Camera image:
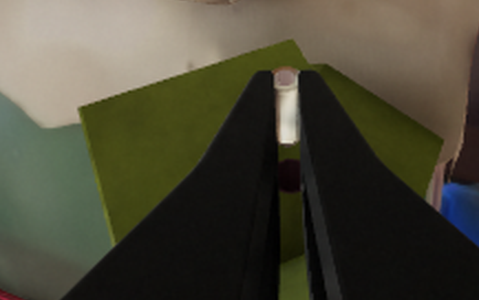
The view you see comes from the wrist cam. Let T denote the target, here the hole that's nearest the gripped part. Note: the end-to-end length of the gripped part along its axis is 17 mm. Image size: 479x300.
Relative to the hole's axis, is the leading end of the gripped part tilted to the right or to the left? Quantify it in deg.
0°
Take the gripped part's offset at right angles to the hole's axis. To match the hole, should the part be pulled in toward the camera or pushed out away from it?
Pushed out
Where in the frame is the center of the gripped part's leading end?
(287, 145)
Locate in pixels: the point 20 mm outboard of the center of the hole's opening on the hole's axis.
(287, 98)
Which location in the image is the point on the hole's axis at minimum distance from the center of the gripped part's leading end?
(289, 136)
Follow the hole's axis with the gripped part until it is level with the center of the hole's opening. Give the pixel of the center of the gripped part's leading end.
(289, 184)
